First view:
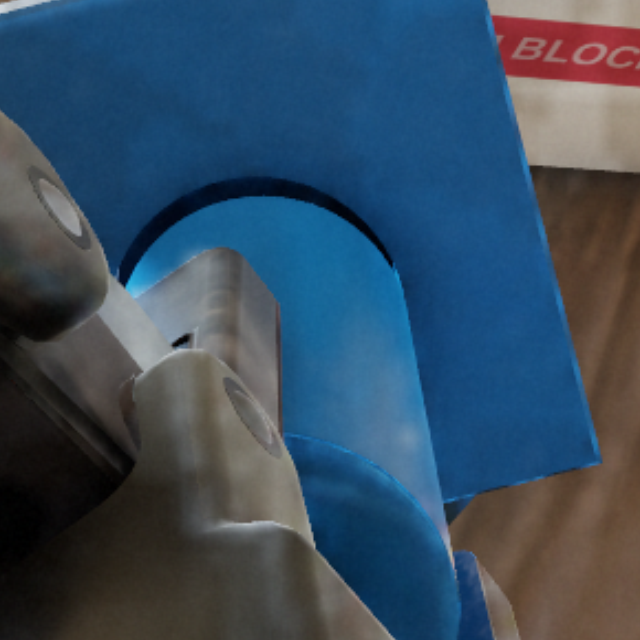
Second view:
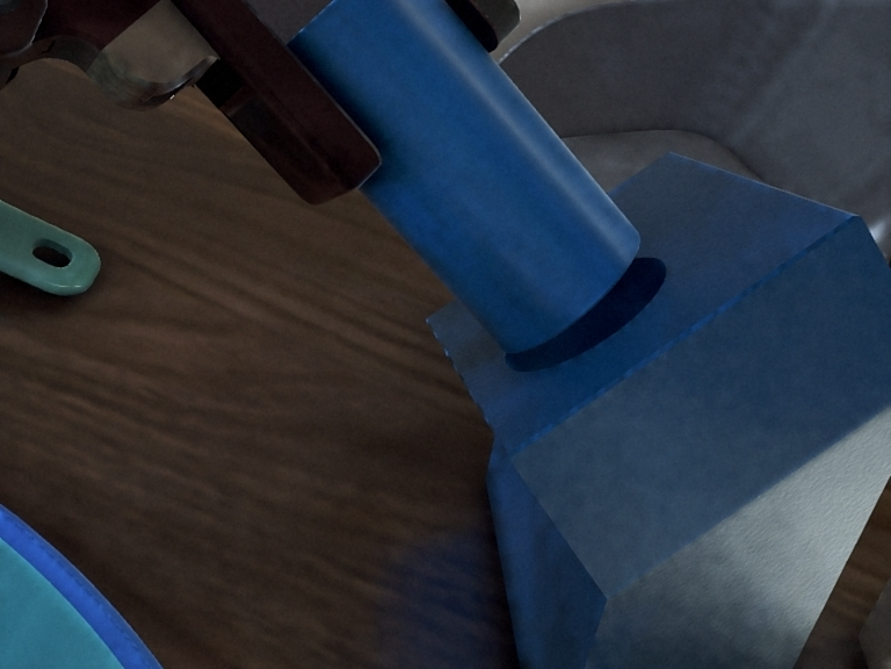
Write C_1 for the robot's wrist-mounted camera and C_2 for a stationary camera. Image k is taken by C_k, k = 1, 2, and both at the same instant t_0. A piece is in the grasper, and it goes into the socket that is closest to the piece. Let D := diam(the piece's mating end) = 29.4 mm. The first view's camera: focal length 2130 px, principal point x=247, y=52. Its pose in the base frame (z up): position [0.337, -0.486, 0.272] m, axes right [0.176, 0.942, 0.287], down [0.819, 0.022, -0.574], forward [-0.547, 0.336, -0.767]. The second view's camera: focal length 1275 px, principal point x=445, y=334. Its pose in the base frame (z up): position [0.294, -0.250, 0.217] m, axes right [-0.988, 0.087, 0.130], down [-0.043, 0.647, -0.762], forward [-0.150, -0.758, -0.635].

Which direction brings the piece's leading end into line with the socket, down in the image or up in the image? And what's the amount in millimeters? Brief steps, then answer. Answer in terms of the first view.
Leading end at x=263, y=334, socket at x=256, y=325
Gap along the axis ≈ 4.6 mm
Pushed straight in, it lands at x=263, y=324
Its miss has a component of 1.0 px up in the image
Scale that way ≈ 9.55 px/mm
Offset = 1.0 / 9.55 = 0.1 mm
=> 0.1 mm down
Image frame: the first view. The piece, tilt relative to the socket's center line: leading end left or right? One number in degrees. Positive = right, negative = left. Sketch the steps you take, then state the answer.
Leading end at x=263, y=334
10 mm back along its center line: x=262, y=370
If it were straight, that would be at x=263, y=356
The difference has a component of 1.0 px left
At about 10.38 px/mm, that's 1.0 / 10.38 = 0.1 mm
Its tail end leans asin(0.1 / 10) = 1° that way, so its leading end points right
=> 1
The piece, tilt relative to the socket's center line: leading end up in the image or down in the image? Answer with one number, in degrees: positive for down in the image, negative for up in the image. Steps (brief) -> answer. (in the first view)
Leading end at x=263, y=334
10 mm back along its center line: x=262, y=370
If it were straight, that would be at x=263, y=356
The difference has a component of 13.9 px down in the image
At about 10.2 px/mm, that's 13.9 / 10.2 = 1.4 mm
Its tail end leans asin(1.4 / 10) = 8° that way, so its leading end points up in the image
=> -8
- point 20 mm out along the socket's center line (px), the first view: x=257, y=371
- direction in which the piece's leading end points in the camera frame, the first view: [0.01, -0.22, 0.97]
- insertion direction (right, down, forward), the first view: [0.00, -0.09, 1.00]
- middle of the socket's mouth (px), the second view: x=583, y=313
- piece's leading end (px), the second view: x=570, y=292
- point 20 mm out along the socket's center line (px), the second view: x=520, y=215
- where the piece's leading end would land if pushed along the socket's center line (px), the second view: x=584, y=314
